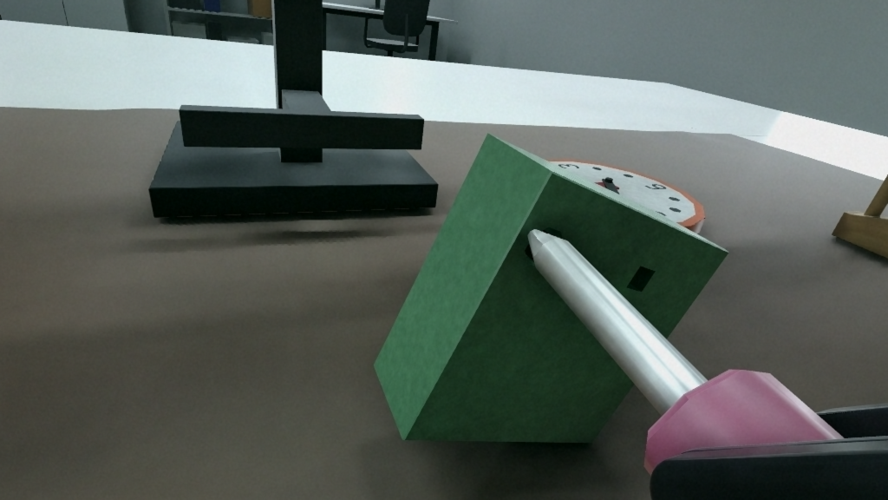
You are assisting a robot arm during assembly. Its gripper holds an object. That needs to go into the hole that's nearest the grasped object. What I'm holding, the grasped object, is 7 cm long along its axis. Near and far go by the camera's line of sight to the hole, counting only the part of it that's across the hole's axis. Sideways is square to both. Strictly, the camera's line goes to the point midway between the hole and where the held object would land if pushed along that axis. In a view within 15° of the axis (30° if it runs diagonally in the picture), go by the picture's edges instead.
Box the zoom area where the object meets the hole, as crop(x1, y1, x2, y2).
crop(420, 120, 640, 340)
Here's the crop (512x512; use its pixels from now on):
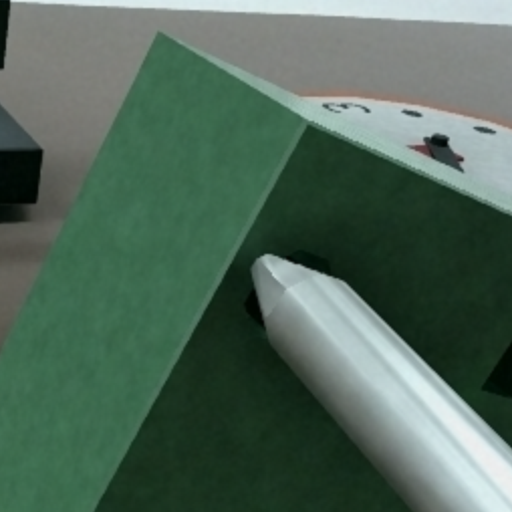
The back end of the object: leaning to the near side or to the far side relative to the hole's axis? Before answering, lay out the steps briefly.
Leading end at (262, 264)
20 mm back along its center line: (405, 419)
If it were straight, that would be at (415, 392)
The difference has a component of 12.8 px to the far side
At about 8.88 px/mm, that's 12.8 / 8.88 = 1.4 mm
Its back end leans asin(1.4 / 20) = 4° that way, so its leading end points to the near side
Answer: far side
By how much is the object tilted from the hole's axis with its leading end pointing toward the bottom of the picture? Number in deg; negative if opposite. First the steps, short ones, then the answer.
Leading end at (262, 264)
20 mm back along its center line: (405, 419)
If it were straight, that would be at (415, 392)
The difference has a component of 27.3 px toward the bottom of the picture
At about 14.46 px/mm, that's 27.3 / 14.46 = 1.9 mm
Its back end leans asin(1.9 / 20) = 5° that way, so its leading end points toward the top of the picture
Answer: -5
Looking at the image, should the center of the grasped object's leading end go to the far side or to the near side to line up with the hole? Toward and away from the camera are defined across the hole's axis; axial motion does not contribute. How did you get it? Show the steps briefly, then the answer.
Leading end at (262, 264), hole at (289, 297)
Gap along the axis ≈ 1.2 mm
Pushed straight in, it lands at (254, 258)
Its miss has a component of 52.0 px to the near side
Scale that way ≈ 8.35 px/mm
Offset = 52.0 / 8.35 = 6.2 mm
Answer: far side
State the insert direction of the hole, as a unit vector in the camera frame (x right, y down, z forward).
[-0.38, -0.47, 0.80]
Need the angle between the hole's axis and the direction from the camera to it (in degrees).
46°
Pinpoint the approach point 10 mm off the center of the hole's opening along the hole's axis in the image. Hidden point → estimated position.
(358, 355)
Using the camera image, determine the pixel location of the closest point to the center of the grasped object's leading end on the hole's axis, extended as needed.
(297, 303)
